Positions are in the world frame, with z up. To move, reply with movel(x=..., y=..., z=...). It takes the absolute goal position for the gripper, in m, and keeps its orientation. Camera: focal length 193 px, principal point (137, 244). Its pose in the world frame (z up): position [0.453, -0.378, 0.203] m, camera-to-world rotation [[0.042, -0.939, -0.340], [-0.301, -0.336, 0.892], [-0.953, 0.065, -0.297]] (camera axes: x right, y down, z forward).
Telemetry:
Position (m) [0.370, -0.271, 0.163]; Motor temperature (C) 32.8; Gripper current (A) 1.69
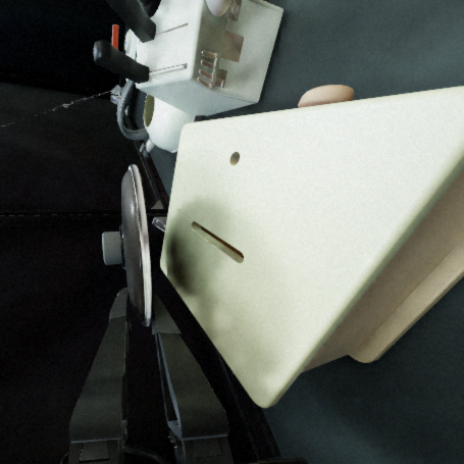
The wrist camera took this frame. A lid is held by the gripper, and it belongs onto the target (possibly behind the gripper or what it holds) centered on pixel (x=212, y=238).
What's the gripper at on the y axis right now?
-0.271
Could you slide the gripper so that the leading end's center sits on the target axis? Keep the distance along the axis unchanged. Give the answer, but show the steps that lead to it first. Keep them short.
Now at [0.370, -0.271, 0.163]
Move by [0.013, -0.029, 0.000]
x: 0.370 + 0.013 = 0.383
y: -0.271 - 0.029 = -0.300
z: 0.163 + 0.000 = 0.163
=> movel(x=0.383, y=-0.300, z=0.163)
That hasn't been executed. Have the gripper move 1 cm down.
movel(x=0.370, y=-0.271, z=0.153)
